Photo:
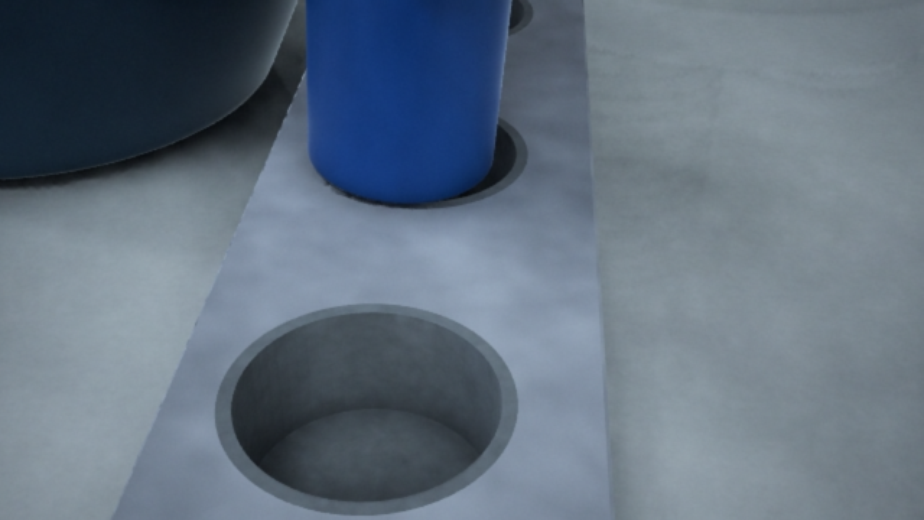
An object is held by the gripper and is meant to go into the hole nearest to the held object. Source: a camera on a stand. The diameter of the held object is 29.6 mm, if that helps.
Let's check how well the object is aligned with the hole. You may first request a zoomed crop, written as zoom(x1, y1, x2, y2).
zoom(190, 0, 590, 400)
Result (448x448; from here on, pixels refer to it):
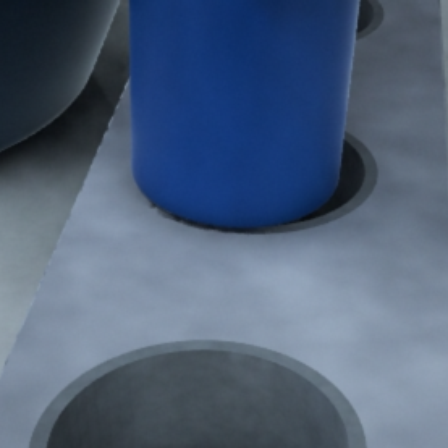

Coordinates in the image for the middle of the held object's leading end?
(235, 170)

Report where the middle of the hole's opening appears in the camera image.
(256, 166)

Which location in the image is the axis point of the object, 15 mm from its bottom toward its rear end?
(240, 76)

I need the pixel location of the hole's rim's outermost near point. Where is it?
(256, 226)

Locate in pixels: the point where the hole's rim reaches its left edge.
(146, 166)

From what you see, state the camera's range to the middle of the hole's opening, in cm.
17.2 cm

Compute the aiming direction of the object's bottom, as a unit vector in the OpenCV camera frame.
[-0.08, 0.79, 0.61]

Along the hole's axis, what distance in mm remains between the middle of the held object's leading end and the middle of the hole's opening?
1 mm

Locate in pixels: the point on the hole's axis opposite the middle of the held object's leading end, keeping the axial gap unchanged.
(256, 159)

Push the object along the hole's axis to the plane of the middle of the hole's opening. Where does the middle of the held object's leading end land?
(235, 177)

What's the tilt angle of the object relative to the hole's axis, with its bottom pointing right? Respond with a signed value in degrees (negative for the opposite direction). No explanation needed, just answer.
-3

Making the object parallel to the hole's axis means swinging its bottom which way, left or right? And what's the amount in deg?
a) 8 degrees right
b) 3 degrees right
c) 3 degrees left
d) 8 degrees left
b

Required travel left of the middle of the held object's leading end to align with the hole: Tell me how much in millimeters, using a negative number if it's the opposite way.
-3

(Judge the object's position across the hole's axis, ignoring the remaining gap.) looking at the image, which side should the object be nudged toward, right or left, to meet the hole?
right

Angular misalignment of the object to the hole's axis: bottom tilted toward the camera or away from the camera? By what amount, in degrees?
2 degrees away

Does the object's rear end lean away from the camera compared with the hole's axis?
no
